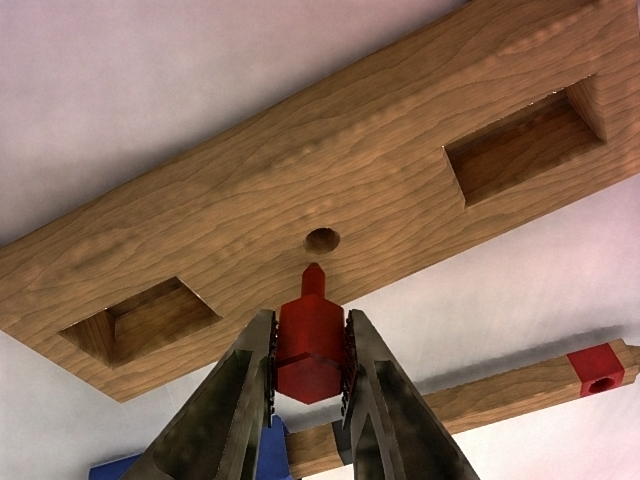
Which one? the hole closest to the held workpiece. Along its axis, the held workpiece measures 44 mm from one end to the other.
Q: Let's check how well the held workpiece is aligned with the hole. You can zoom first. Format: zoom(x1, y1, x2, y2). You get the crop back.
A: zoom(250, 190, 410, 350)
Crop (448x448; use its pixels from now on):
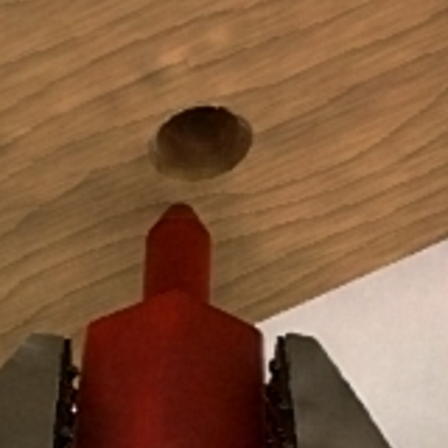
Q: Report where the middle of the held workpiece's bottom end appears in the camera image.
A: [180, 212]
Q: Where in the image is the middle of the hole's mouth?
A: [200, 144]
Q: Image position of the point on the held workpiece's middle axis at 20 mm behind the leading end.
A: [174, 343]
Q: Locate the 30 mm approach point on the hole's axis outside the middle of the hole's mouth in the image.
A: [261, 374]
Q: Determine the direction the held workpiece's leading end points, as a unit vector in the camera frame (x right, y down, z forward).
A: [0.02, -0.60, 0.80]
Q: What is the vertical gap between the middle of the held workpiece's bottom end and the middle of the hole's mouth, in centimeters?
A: 0.14
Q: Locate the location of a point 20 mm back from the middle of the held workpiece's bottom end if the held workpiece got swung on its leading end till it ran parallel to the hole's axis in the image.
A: [216, 361]
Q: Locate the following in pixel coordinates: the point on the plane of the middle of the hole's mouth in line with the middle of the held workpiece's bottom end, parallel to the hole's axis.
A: [178, 203]
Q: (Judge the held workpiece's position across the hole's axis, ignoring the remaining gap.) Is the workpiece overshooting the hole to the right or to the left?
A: left
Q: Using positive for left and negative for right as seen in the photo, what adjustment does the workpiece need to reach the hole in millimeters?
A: -3.8 mm
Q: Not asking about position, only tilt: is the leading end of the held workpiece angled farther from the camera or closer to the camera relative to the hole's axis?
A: farther
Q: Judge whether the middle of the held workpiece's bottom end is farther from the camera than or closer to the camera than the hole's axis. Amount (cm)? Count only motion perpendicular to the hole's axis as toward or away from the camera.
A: 0.80 cm farther
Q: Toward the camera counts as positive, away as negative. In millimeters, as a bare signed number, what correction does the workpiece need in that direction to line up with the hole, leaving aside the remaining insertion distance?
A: 8.0
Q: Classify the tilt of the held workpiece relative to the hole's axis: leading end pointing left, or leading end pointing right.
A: right
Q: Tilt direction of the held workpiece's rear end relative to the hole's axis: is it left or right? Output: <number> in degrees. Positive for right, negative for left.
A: -10
